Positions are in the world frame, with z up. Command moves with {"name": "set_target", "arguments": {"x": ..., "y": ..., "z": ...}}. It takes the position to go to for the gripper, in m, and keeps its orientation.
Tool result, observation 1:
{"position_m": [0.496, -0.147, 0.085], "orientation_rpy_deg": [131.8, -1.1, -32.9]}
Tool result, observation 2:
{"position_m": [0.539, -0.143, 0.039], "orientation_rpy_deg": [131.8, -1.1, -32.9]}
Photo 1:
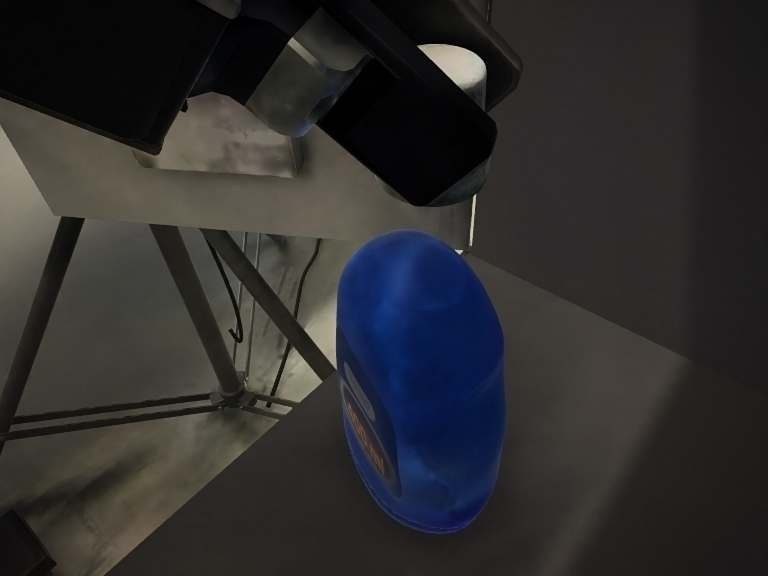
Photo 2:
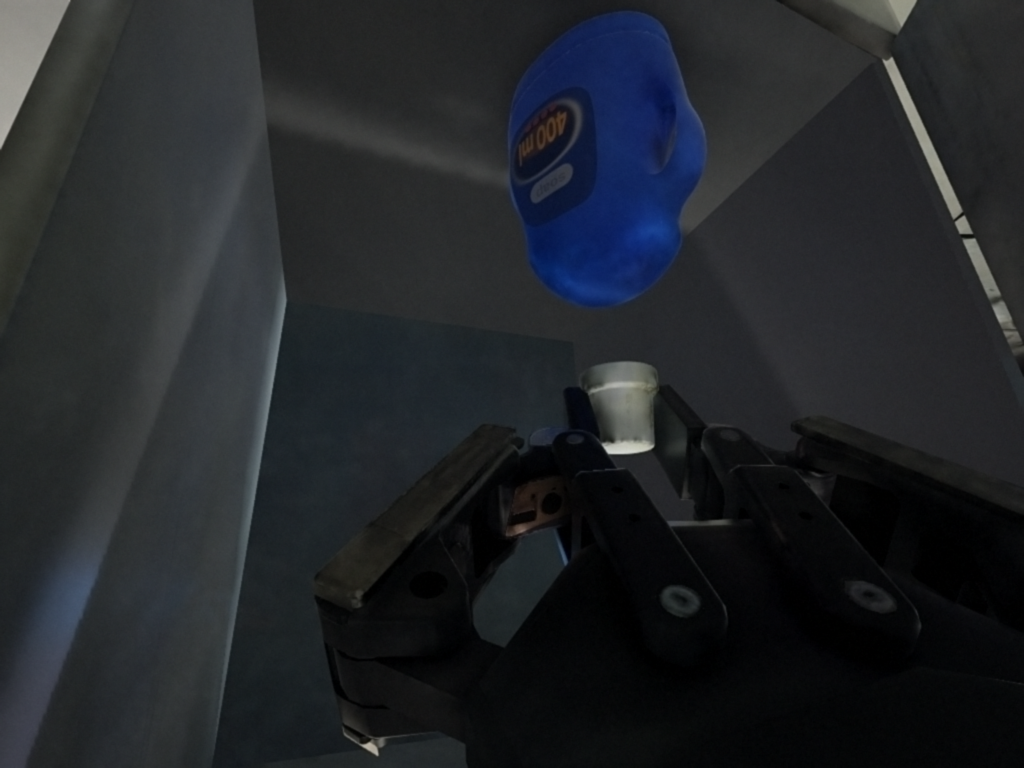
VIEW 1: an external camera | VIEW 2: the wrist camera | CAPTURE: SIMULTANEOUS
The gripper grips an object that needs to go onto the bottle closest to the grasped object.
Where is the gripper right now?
[0.539, -0.143, 0.039]
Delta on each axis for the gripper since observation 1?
[0.043, 0.004, -0.046]
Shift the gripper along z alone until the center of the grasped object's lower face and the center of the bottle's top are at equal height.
{"name": "set_target", "arguments": {"x": 0.539, "y": -0.143, "z": 0.012}}
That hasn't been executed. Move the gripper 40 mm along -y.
{"name": "set_target", "arguments": {"x": 0.539, "y": -0.183, "z": 0.039}}
